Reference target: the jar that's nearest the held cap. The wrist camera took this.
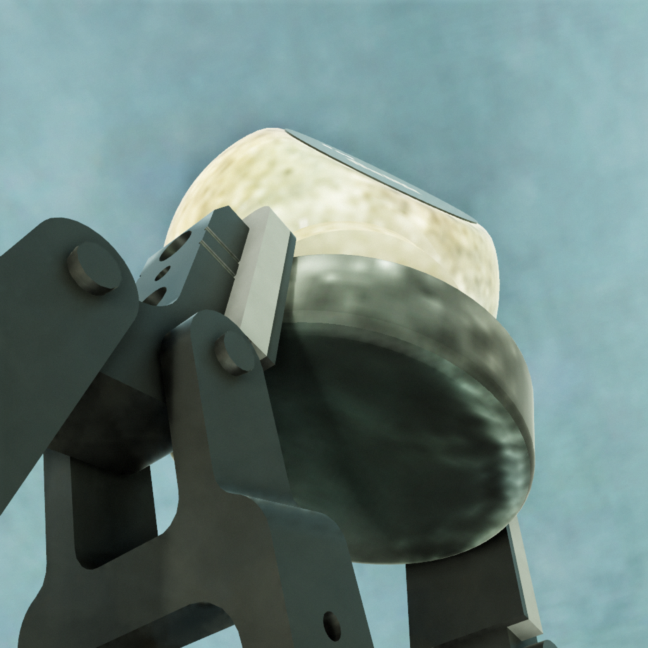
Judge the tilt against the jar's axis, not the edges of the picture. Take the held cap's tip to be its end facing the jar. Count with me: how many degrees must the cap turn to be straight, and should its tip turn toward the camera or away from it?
19.0 degrees, away from the camera.
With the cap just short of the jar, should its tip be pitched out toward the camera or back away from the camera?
Back away from the camera
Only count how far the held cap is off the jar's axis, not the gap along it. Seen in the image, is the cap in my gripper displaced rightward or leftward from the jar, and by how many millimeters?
Leftward, 0.9 mm
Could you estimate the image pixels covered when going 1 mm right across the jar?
4.7
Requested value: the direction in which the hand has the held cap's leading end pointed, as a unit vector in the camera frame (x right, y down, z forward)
[0.20, -0.65, 0.73]
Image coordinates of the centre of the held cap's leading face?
(353, 394)
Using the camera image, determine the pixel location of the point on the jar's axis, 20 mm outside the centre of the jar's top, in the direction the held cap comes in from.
(359, 396)
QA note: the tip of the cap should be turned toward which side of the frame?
Left
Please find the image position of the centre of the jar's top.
(348, 356)
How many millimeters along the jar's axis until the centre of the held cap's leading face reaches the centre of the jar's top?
18.0 mm
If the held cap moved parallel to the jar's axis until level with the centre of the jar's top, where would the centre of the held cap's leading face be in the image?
(344, 359)
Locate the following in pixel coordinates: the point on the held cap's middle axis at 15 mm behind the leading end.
(338, 457)
